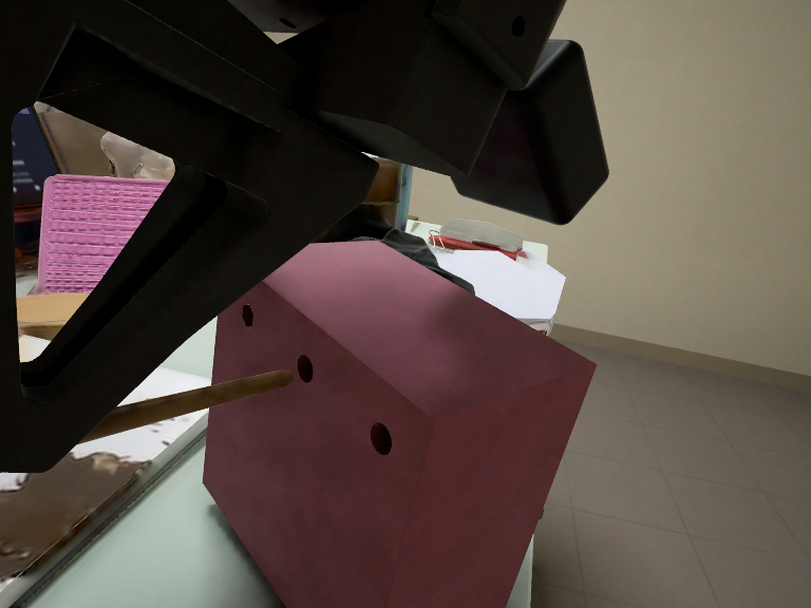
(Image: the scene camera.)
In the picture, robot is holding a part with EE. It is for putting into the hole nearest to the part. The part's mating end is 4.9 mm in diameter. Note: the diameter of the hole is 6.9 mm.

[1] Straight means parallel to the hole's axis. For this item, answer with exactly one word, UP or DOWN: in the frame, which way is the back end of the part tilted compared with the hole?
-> DOWN

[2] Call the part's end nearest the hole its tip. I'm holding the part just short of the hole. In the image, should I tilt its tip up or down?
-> Down

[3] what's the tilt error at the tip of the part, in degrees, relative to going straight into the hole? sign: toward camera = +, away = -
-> +2°

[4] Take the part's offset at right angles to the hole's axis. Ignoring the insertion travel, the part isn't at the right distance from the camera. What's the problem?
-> It's too close to the camera.
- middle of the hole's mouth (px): (305, 368)
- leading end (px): (290, 376)
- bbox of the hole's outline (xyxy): [297, 354, 313, 382]
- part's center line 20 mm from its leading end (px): (207, 397)
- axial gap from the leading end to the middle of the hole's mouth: 5 mm
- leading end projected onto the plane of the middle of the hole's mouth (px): (309, 372)
